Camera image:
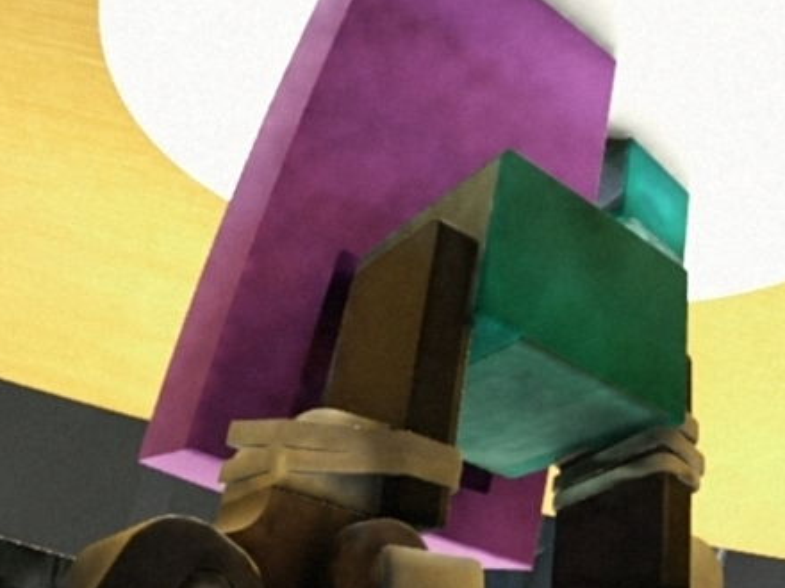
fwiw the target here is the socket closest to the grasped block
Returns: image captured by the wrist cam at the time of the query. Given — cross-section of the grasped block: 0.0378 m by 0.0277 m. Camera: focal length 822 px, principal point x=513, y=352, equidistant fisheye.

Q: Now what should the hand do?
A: Tilt the grasped block's rear end 7.3° toward the bottom of the picture, pivoting on its leading end. Then guide it straight in.

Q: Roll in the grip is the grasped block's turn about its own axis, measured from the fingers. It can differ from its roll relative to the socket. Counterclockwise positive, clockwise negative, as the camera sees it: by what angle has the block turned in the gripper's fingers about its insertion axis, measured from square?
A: -2.9°

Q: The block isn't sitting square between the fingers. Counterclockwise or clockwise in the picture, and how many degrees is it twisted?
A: Clockwise, 2.9°

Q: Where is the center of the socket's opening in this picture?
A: x=415, y=378

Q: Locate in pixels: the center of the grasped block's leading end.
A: x=434, y=372

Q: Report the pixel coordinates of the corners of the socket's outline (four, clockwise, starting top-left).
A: x=339, y=246, x=519, y=342, x=488, y=500, x=286, y=422

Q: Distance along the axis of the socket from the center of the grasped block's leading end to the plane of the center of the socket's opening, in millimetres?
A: 6.2 mm

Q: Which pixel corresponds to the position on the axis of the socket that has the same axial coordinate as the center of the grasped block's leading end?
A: x=436, y=372

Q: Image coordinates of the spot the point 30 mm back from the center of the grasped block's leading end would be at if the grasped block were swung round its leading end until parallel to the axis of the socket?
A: x=560, y=338
